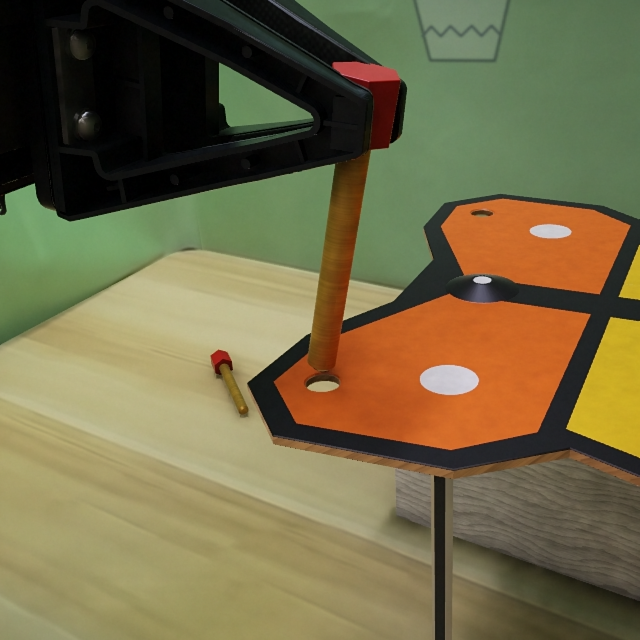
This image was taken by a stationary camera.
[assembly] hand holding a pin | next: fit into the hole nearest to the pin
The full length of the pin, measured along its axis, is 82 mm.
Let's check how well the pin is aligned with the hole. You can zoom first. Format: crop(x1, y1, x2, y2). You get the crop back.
crop(240, 250, 400, 410)
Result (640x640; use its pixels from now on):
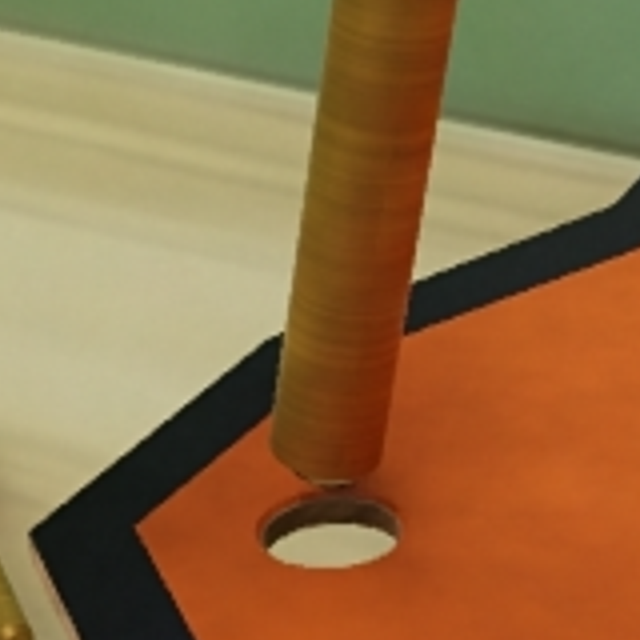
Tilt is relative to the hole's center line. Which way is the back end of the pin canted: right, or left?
It's canted right.
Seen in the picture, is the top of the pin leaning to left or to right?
right
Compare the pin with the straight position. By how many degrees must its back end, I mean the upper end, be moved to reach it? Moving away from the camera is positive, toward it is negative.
+5.9°
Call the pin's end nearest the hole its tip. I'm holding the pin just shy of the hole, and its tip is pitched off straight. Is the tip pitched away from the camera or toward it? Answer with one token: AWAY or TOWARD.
AWAY
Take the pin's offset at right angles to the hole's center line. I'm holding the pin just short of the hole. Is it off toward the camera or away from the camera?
It's off away from the camera.
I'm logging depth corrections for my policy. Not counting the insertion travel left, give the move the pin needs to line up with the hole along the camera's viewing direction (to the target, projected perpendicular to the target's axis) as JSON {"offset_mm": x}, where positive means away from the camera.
{"offset_mm": -2.3}
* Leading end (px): (323, 464)
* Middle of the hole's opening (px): (331, 527)
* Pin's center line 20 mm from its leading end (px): (360, 220)
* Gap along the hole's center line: 3.8 mm
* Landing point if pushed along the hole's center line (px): (326, 511)
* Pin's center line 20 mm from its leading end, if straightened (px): (304, 206)
